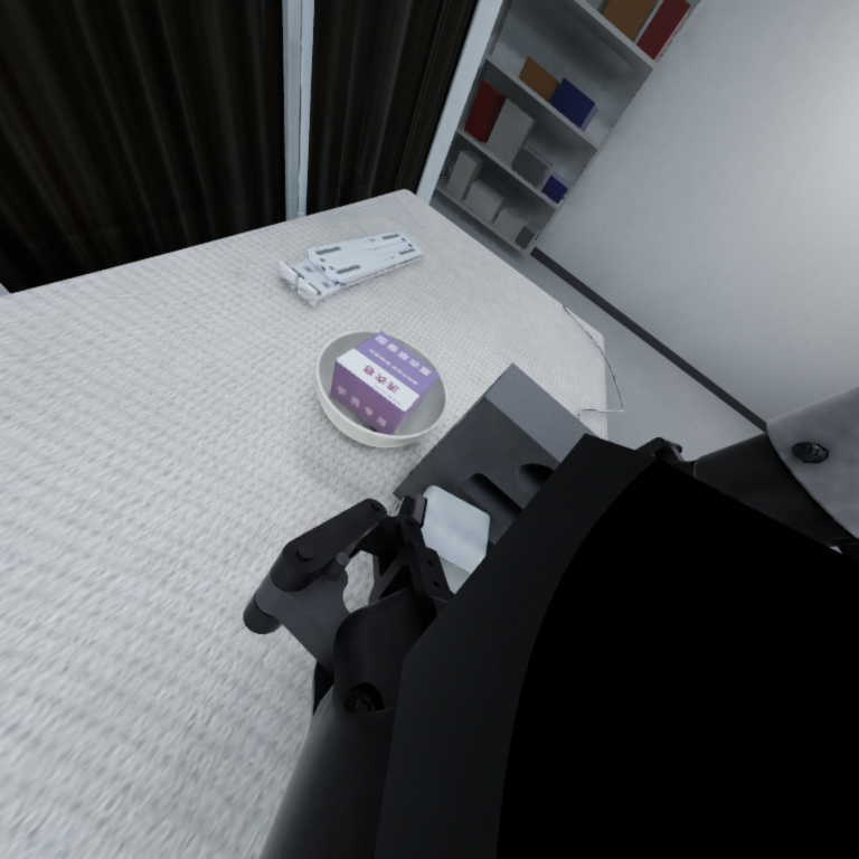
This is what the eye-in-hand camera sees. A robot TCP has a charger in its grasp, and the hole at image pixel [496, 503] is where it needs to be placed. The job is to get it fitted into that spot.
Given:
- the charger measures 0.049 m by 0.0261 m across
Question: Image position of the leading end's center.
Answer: (453, 510)
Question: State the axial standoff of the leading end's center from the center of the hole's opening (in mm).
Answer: 9.4
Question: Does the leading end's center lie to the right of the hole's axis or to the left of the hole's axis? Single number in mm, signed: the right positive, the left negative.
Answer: -22.6
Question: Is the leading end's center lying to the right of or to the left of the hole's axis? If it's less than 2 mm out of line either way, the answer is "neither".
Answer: left
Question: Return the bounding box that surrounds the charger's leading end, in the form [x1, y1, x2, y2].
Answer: [417, 482, 492, 536]
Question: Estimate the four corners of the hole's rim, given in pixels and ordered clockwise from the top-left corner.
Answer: (458, 485), (479, 470), (539, 524), (512, 533)
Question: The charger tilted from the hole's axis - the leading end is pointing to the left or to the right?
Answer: left
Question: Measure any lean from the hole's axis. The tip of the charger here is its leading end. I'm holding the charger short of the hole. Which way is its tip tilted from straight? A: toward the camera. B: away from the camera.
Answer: B
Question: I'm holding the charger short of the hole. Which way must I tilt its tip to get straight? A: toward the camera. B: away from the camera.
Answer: A
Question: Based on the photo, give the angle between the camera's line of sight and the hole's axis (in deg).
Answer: 54
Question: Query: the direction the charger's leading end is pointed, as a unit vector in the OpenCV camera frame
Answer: [0.27, -0.46, 0.85]
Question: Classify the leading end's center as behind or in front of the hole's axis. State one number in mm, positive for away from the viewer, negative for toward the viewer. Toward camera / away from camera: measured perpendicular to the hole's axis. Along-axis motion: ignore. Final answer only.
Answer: 21.7
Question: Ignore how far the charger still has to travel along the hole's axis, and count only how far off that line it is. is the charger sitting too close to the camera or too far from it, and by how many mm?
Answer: too far from the camera, 21.7 mm
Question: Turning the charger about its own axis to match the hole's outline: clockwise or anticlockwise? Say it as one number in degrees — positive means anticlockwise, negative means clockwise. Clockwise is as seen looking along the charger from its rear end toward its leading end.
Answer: -10
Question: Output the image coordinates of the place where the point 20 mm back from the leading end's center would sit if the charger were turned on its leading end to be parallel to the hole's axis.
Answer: (439, 532)
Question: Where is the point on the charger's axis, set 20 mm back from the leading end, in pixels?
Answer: (447, 531)
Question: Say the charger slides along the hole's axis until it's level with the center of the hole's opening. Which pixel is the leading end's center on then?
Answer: (459, 501)
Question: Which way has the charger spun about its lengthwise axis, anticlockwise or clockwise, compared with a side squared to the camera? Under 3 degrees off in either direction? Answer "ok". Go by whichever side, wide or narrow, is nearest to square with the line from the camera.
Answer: clockwise
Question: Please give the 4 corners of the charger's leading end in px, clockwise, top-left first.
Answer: (431, 482), (492, 516), (474, 536), (417, 505)
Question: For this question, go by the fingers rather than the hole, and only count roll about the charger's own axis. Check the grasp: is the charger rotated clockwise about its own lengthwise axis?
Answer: no
